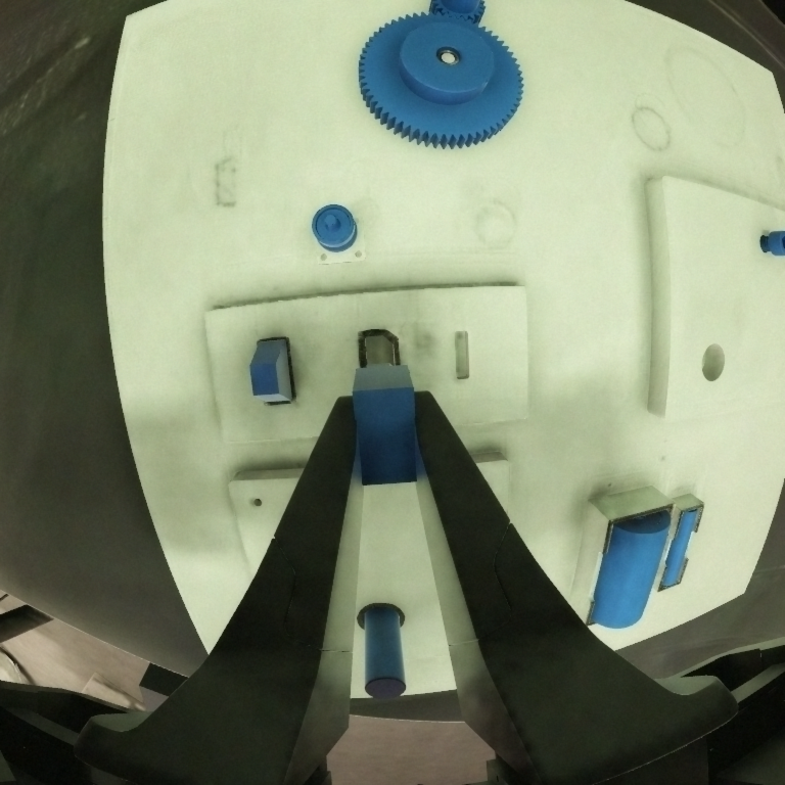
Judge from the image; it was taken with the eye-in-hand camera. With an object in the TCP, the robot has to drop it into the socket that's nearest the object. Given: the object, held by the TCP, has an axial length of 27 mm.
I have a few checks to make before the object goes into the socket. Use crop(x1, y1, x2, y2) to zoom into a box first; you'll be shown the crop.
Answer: crop(310, 300, 480, 470)
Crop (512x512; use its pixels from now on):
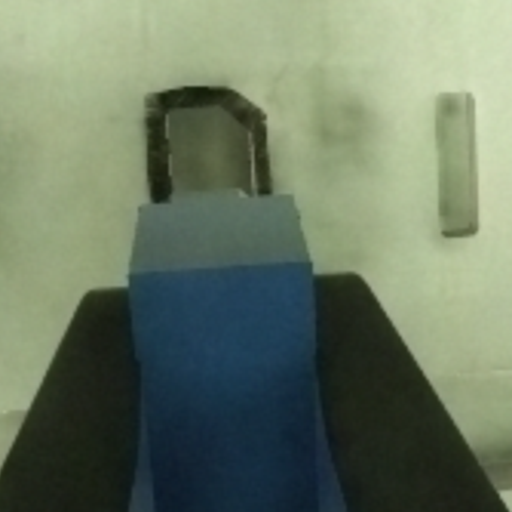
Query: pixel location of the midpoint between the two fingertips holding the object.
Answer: [206, 320]
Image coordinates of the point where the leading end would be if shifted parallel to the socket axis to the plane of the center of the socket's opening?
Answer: [213, 210]
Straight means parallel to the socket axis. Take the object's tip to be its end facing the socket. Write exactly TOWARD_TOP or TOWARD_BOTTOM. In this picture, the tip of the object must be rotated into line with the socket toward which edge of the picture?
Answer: TOWARD_BOTTOM
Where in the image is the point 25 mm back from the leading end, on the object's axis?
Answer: [230, 407]
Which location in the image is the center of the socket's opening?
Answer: [213, 186]
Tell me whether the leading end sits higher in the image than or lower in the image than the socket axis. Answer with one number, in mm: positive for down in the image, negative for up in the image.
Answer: 2.9
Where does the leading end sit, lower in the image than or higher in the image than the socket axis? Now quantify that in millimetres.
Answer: lower, 2.9 mm
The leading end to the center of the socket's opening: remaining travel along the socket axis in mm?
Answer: Can't tell exactly from nearly end-on: probably 33 to 48 mm. A side view would settle it.
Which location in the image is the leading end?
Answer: [223, 282]
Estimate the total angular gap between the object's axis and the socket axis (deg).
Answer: 6.3°
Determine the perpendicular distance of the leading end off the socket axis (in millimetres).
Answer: 2.9 mm
